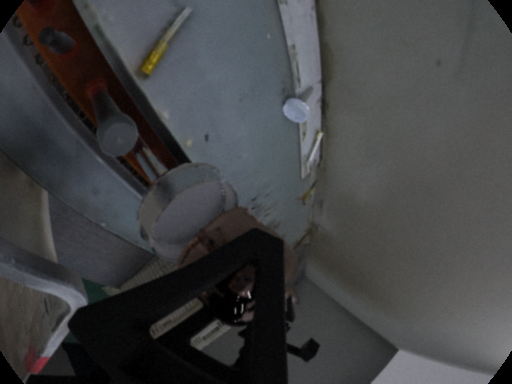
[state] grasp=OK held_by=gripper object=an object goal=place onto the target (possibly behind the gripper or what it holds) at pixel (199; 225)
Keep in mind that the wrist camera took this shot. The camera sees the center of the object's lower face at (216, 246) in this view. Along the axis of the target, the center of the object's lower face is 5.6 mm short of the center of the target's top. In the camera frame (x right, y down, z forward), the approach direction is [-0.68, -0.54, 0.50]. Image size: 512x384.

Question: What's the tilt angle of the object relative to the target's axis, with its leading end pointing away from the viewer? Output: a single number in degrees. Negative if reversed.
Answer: -7

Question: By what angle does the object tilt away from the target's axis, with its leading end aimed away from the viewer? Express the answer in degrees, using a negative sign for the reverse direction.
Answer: -7

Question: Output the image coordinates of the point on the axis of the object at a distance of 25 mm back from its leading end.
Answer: (248, 278)

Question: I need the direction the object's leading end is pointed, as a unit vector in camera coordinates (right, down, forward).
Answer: [-0.72, -0.58, 0.39]

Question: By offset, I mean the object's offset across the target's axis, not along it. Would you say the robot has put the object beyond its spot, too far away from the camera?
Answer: Yes

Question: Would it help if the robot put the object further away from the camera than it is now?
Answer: No

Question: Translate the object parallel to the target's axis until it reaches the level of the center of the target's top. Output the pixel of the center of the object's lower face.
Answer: (210, 239)

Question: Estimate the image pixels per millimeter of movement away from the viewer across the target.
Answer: 1.2

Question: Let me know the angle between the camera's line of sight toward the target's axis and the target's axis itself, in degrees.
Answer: 55°

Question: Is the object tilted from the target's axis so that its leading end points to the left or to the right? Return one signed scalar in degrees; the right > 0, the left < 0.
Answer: -2

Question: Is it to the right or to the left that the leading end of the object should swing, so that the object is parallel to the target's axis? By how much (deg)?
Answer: Right, 2°
